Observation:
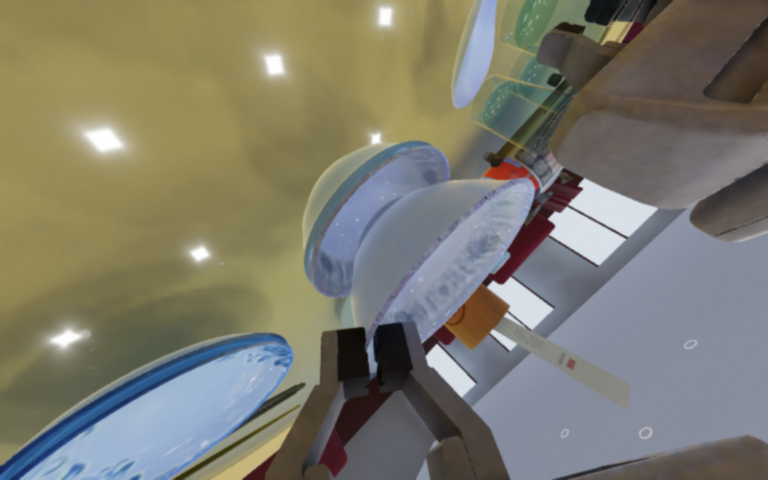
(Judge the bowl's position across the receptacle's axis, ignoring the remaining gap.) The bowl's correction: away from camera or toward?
Away from the camera.

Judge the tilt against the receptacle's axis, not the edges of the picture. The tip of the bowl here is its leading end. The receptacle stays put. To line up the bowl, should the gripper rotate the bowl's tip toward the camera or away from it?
Rotate the tip 6° toward the camera.

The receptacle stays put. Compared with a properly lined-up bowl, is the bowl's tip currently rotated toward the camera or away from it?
The tip is rotated 6° away from the camera.

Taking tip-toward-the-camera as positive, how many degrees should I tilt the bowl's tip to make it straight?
6 degrees
